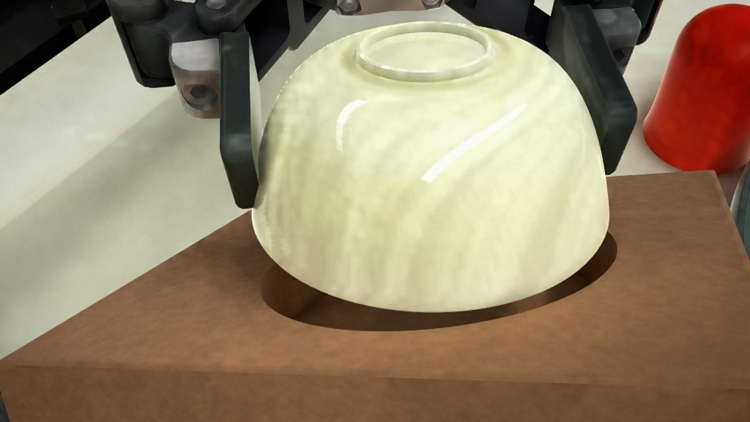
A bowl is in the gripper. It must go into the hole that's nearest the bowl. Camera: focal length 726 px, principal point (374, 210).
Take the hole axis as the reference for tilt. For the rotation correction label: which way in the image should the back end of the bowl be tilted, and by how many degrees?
Left, 6°
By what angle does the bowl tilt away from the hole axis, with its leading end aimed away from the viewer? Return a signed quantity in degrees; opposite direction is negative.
19
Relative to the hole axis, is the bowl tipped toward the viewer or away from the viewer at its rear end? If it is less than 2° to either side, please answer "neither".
toward
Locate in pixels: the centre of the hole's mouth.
(433, 256)
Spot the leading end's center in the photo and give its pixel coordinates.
(426, 198)
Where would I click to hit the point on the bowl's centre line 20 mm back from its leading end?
(425, 122)
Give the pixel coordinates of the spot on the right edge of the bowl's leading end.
(602, 189)
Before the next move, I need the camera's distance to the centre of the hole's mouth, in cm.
17.6 cm
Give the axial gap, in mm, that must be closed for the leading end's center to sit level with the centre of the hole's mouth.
14.7 mm
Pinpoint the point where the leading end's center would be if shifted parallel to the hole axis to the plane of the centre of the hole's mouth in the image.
(434, 256)
